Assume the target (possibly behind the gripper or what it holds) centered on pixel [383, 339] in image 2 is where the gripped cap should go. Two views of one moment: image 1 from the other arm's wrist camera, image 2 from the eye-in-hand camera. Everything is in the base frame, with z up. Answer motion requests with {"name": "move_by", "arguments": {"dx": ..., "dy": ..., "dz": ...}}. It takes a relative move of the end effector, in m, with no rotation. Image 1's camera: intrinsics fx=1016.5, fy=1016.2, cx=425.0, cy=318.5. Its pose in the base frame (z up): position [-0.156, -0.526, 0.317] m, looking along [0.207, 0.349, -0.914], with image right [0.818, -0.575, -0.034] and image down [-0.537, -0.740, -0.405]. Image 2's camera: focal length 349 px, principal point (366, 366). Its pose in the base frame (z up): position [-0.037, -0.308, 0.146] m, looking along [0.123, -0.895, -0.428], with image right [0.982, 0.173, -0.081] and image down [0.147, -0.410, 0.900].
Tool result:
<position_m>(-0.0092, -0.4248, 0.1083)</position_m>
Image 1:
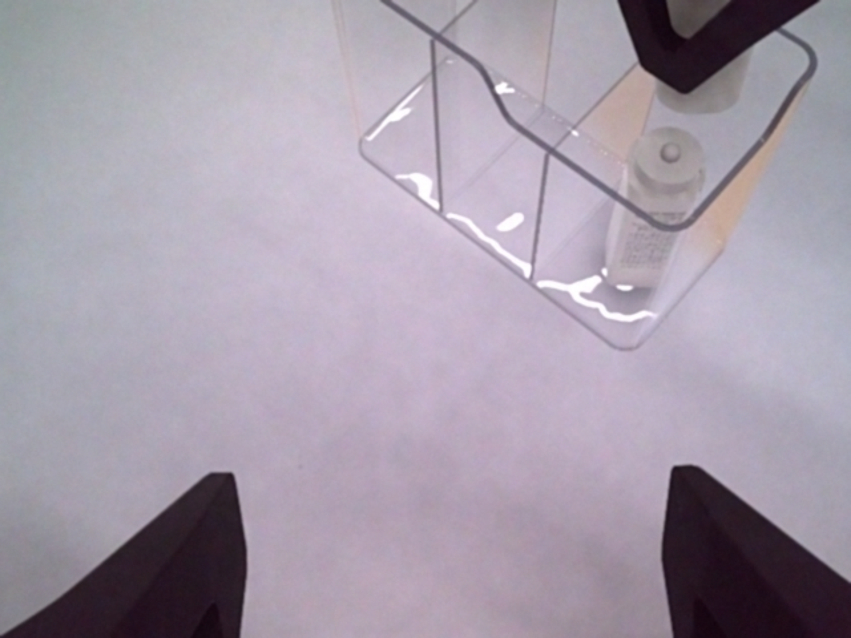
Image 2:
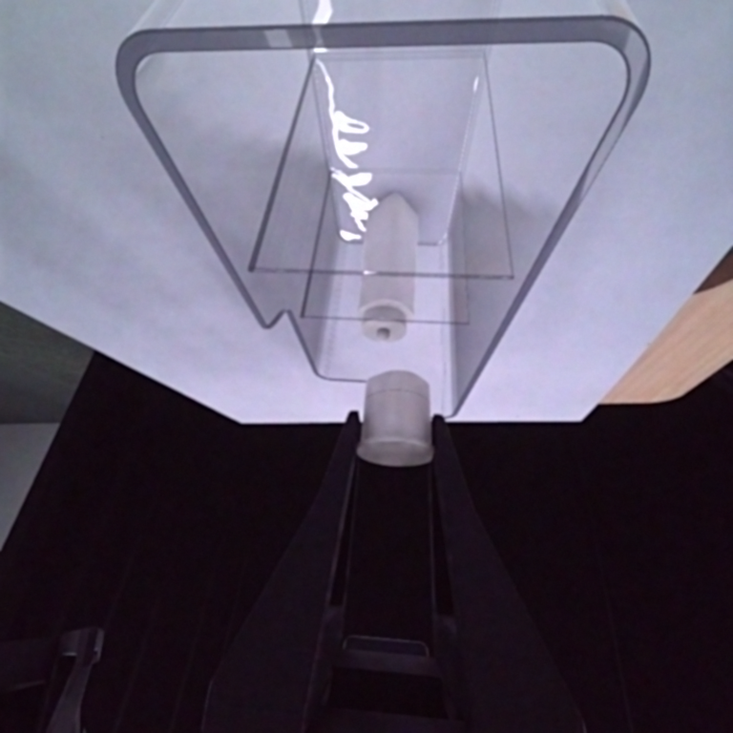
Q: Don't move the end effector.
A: {"name": "move_by", "arguments": {"dx": 0.0000, "dy": 0.0000, "dz": 0.0000}}
